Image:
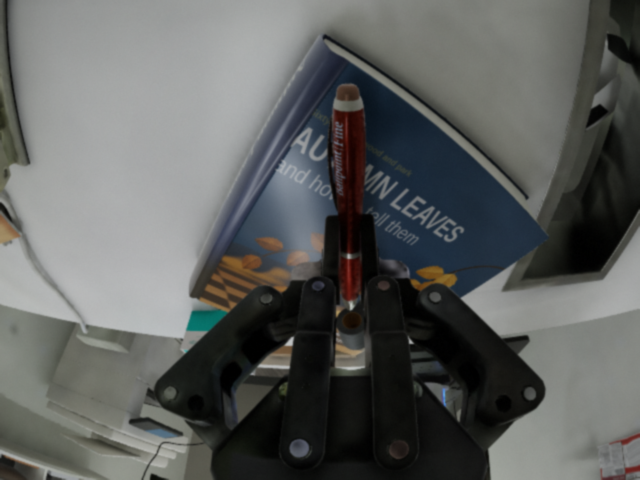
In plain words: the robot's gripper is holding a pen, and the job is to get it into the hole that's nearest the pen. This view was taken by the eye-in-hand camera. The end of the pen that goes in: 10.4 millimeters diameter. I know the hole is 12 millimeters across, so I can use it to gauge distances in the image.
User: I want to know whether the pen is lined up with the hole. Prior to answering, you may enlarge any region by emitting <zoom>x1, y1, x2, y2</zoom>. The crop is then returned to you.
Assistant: <zoom>310, 240, 410, 340</zoom>
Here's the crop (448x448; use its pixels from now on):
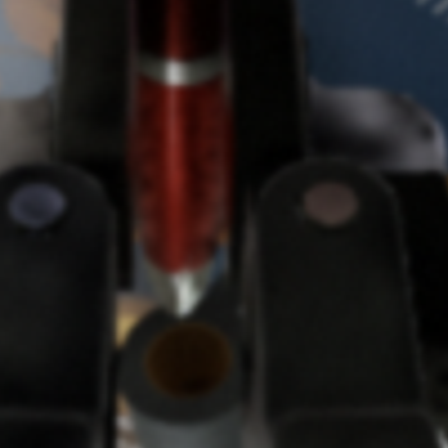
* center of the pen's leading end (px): [178, 305]
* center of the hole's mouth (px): [188, 360]
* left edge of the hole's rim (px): [148, 370]
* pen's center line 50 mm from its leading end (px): [178, 65]
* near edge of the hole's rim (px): [197, 394]
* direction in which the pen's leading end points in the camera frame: [0.07, 0.71, 0.70]
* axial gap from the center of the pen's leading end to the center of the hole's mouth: 11.1 mm
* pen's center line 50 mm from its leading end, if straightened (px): [118, 76]
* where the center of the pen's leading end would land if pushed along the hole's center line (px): [188, 344]
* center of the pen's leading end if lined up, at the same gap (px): [178, 322]
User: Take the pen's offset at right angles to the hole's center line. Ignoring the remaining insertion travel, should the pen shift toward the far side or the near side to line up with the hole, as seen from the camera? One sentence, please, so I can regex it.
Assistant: It should shift toward the near side.
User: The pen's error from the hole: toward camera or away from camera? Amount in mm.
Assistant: Away from camera, 2.6 mm.
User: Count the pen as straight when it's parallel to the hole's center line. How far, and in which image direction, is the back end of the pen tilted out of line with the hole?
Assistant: 8° to the right
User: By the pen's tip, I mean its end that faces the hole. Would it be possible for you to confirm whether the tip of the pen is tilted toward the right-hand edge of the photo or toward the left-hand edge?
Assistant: It is tilted toward the left-hand edge.
